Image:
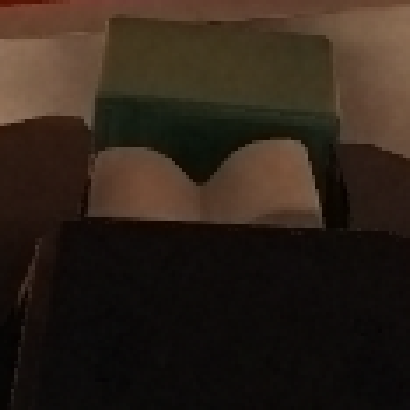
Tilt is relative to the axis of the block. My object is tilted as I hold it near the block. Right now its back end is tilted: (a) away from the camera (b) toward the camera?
b
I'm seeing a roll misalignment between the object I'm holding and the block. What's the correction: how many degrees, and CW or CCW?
8° CW
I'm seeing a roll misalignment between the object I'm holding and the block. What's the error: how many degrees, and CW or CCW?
8° CCW
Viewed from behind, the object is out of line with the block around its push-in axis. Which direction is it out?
Counterclockwise
